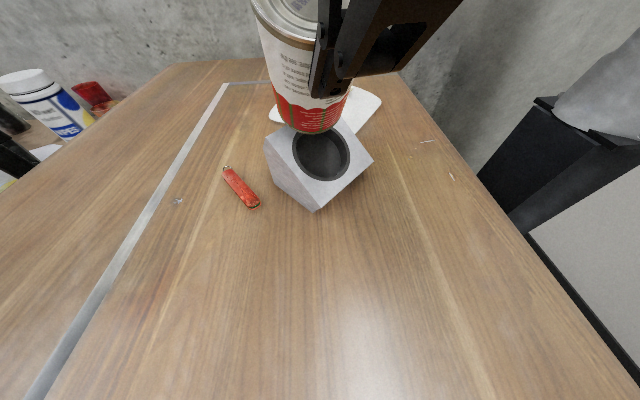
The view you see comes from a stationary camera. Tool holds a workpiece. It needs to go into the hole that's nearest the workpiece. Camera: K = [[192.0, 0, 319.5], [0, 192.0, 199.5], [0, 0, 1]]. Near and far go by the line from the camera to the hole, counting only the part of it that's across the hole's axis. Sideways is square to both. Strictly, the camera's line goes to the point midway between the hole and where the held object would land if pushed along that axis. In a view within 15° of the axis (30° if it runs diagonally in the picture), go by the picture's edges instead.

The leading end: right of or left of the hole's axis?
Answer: left

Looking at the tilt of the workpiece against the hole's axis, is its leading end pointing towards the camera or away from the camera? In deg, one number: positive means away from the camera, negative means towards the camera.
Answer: 15

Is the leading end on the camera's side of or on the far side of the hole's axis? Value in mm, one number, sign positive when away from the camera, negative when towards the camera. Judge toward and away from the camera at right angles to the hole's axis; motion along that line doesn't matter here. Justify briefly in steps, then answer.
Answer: Leading end at (310,103), hole at (322,151)
Gap along the axis ≈ 43.0 mm
Pushed straight in, it lands at (298,126)
Its miss has a component of 4.8 px away from the camera
Scale that way ≈ 0.69 px/mm
Offset = 4.8 / 0.69 = 7.0 mm
So: 7.0

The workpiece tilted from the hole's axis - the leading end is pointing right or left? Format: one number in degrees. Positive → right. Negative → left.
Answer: 11

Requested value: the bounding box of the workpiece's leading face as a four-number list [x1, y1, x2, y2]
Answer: [276, 72, 342, 134]

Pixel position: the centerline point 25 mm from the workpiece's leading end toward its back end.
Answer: (311,86)

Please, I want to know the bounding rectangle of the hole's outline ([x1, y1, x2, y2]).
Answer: [296, 125, 347, 177]

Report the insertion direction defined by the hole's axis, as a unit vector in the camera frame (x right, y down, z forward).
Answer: [-0.38, 0.19, 0.91]

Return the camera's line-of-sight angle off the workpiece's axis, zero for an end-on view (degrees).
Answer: 32

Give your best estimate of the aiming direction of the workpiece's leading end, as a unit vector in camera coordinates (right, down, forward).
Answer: [-0.08, 0.08, 0.99]

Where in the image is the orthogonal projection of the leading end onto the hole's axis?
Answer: (339,134)
